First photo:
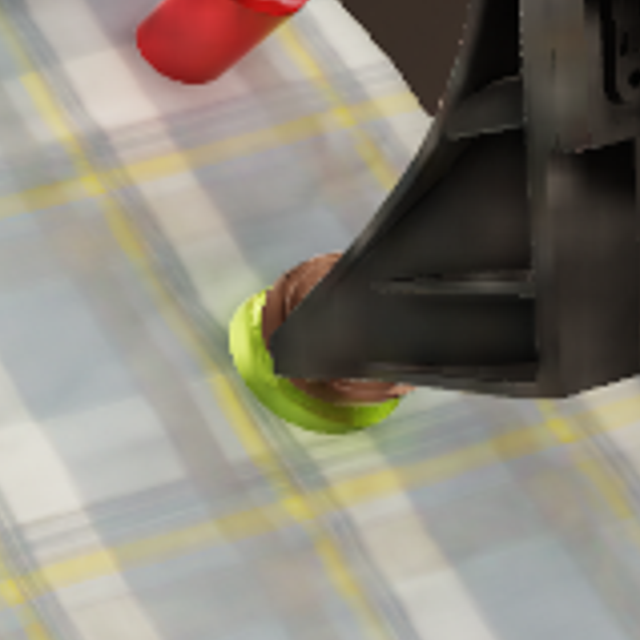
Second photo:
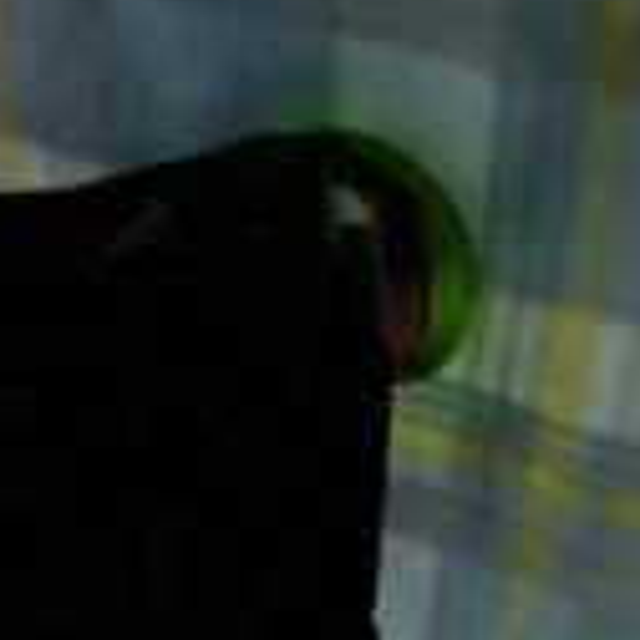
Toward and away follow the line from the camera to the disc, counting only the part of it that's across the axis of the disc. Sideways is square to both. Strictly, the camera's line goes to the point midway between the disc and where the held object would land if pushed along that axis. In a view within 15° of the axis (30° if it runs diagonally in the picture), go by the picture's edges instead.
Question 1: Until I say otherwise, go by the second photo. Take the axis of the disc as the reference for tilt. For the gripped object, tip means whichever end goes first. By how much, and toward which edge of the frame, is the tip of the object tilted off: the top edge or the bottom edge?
7° toward the top edge

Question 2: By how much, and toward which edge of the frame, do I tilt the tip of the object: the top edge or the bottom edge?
7° toward the bottom edge

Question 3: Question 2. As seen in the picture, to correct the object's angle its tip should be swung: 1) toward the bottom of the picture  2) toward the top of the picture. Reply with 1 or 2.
1

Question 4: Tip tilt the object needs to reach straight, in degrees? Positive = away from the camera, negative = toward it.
-5°

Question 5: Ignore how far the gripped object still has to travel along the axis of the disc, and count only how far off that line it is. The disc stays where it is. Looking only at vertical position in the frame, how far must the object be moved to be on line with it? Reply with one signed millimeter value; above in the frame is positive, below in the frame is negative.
-3 mm

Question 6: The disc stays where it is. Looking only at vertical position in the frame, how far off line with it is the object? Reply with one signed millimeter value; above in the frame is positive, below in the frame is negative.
+3 mm

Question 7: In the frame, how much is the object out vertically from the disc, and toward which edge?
3 mm, toward the top edge
